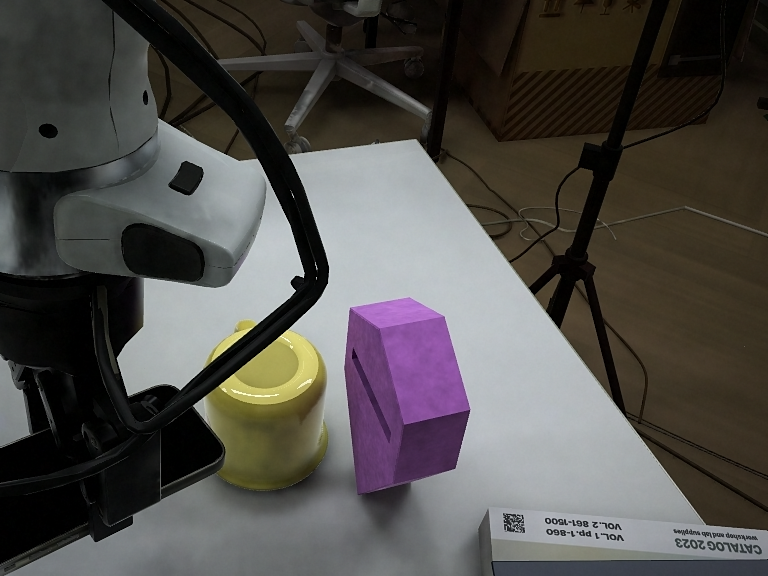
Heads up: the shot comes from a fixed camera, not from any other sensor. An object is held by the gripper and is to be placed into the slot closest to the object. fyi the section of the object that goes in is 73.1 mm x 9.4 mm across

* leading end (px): (201, 420)
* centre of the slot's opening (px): (370, 393)
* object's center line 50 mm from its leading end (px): (123, 454)
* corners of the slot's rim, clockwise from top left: (352, 346), (391, 432), (389, 444), (351, 358)
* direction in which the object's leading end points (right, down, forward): [0.76, -0.29, 0.58]
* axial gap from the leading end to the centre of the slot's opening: 107.8 mm
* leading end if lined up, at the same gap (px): (202, 428)
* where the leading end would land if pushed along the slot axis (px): (369, 385)
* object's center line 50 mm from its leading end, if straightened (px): (115, 438)

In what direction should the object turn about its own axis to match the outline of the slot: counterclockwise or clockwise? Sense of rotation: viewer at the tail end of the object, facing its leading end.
clockwise

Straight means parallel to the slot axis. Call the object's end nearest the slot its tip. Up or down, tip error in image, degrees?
Up 12°

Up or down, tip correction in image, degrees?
Down 12°

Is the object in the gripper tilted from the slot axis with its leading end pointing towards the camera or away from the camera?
away
